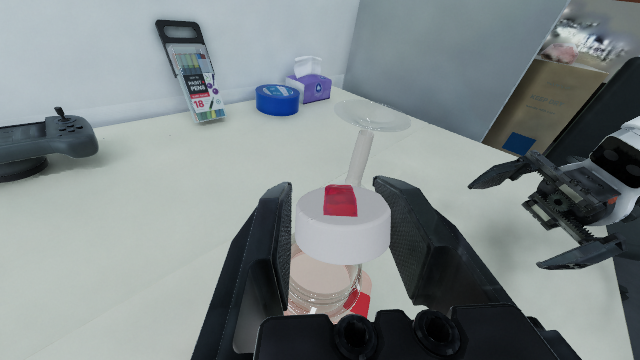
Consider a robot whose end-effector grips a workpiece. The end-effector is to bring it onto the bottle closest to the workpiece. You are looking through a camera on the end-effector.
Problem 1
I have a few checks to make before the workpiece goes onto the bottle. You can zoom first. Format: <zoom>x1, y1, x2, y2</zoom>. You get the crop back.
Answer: <zoom>210, 110, 410, 310</zoom>
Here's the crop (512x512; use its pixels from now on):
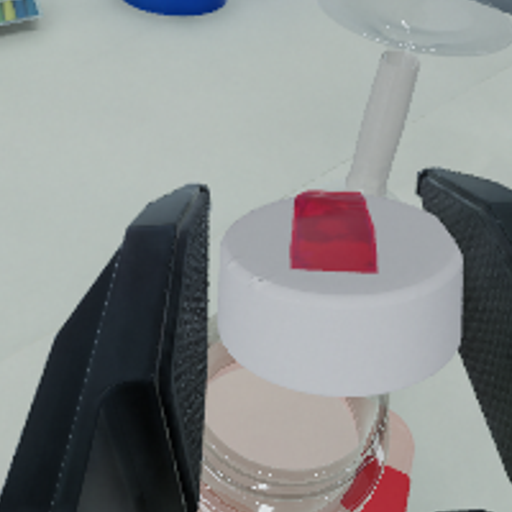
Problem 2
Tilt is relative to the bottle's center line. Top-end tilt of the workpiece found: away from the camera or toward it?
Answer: The top end is tilted 14.5° away from the camera.
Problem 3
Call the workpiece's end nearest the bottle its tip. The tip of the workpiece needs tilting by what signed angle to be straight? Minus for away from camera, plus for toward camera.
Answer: -14.5°
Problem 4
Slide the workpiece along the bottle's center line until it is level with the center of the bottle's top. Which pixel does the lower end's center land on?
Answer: [328, 349]
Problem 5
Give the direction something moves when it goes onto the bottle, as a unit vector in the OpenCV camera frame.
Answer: [-0.13, 0.79, 0.61]
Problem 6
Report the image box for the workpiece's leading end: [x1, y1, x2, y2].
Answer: [218, 256, 462, 398]
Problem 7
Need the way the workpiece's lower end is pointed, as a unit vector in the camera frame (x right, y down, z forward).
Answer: [0.02, 0.93, 0.35]
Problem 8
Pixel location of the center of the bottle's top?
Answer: [287, 372]
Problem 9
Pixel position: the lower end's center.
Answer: [338, 313]
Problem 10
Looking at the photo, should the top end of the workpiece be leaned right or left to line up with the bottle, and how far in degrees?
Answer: Right, 12.4°
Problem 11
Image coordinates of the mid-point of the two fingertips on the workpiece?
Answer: [327, 183]
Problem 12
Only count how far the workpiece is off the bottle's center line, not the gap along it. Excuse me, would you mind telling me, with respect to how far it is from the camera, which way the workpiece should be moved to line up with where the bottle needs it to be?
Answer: Nearer the camera
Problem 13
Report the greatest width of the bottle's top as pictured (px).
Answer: 212
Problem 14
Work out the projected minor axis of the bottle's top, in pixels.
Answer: 180
